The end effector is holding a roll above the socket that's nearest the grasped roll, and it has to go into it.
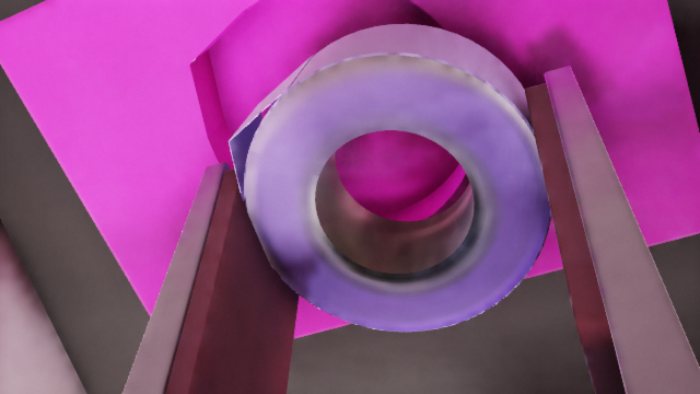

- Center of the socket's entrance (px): (328, 117)
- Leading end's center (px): (394, 155)
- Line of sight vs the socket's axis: 22°
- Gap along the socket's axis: 9 mm
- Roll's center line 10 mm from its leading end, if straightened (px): (388, 181)
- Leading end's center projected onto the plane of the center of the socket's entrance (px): (399, 136)
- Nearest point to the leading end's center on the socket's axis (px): (319, 135)
